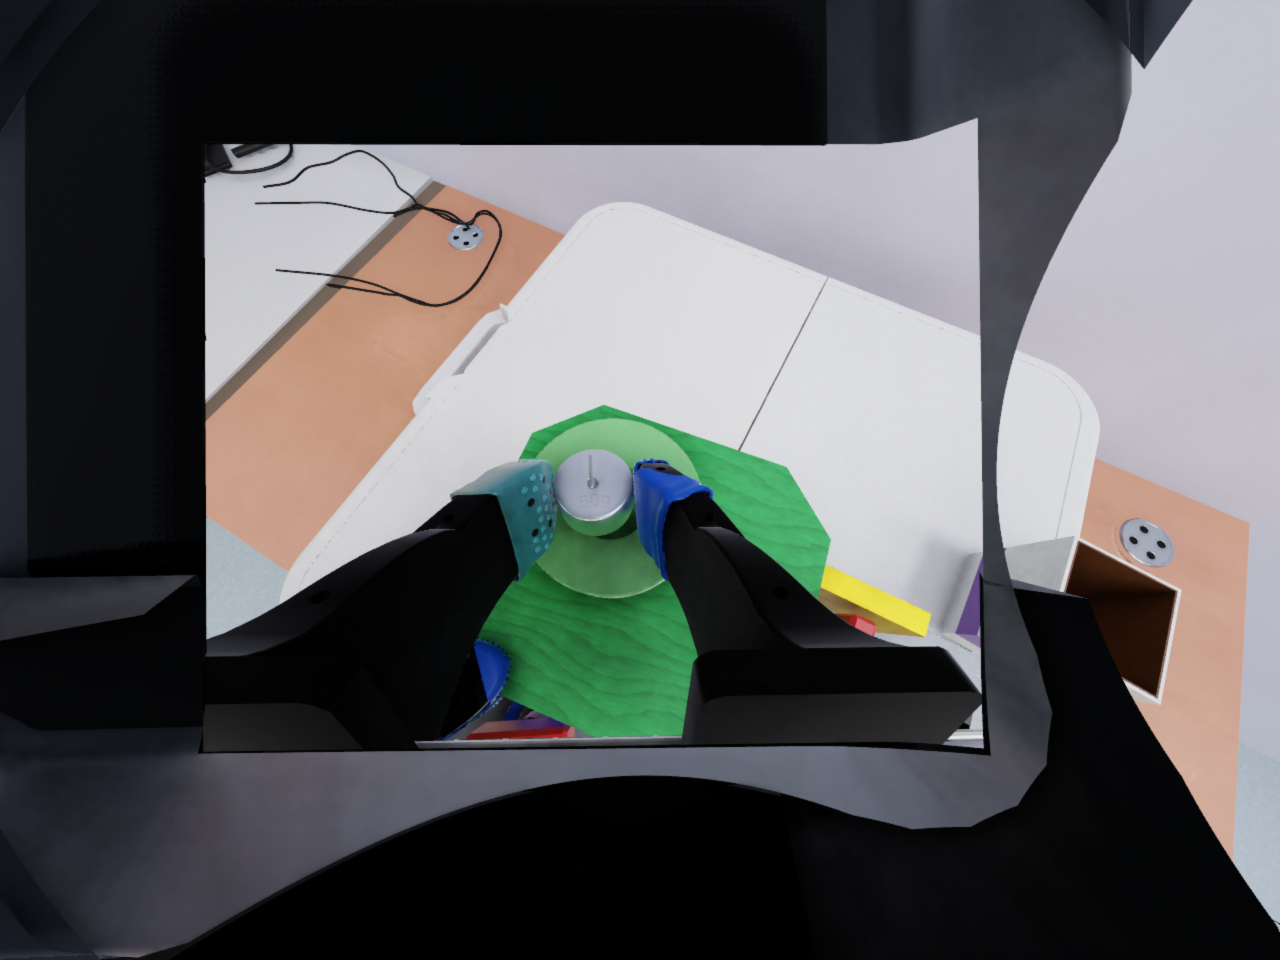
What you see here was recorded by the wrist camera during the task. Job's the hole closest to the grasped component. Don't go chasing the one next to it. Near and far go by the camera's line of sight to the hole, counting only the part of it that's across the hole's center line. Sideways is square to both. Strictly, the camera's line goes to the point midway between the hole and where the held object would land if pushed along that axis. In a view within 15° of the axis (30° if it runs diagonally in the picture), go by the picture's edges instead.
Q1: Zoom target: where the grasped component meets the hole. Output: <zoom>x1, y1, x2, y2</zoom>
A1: <zoom>520, 430, 690, 600</zoom>
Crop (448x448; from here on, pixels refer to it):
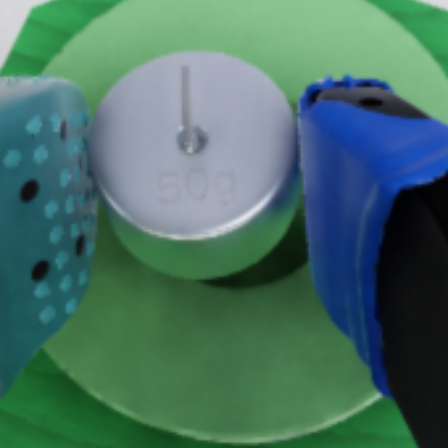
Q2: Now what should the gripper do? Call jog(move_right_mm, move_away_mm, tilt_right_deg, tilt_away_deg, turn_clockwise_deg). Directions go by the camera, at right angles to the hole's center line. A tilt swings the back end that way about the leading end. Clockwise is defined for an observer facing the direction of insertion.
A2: jog(4.6, 2.0, -3, -7, 0)
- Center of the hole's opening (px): (239, 185)
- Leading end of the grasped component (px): (203, 189)
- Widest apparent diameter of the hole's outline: 209 px
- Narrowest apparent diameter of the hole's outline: 198 px
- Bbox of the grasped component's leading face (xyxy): [107, 106, 298, 281]
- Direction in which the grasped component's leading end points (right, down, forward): [-0.01, 0.45, 0.89]
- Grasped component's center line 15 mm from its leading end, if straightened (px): (189, 154)
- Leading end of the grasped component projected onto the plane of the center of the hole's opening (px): (212, 209)
